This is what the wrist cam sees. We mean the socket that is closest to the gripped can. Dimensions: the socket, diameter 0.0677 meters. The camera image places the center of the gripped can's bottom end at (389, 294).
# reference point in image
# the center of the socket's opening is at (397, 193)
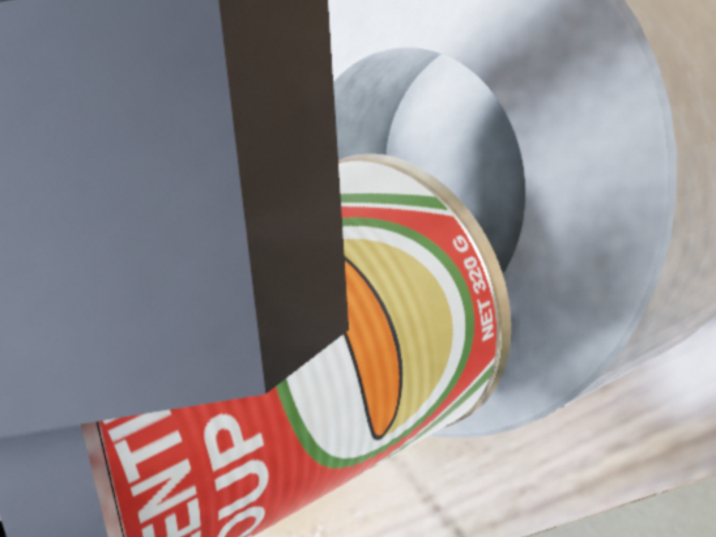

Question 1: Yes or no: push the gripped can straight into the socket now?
No. Swing the gripped can's rear end 5.4° toward the top of the picture and 7.1° nearer to the camera, pivoting on its leading end. Shift the gripped can 22.8 mm toward the top of the picture and 3.8 mm further from the camera. Then slide it straight in.
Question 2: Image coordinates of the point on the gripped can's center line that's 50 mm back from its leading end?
(221, 373)
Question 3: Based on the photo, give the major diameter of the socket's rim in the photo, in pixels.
279 px
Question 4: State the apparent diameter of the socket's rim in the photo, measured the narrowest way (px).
226 px
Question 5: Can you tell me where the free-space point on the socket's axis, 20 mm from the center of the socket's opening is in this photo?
(342, 207)
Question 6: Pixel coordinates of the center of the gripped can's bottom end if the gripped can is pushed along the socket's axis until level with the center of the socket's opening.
(434, 278)
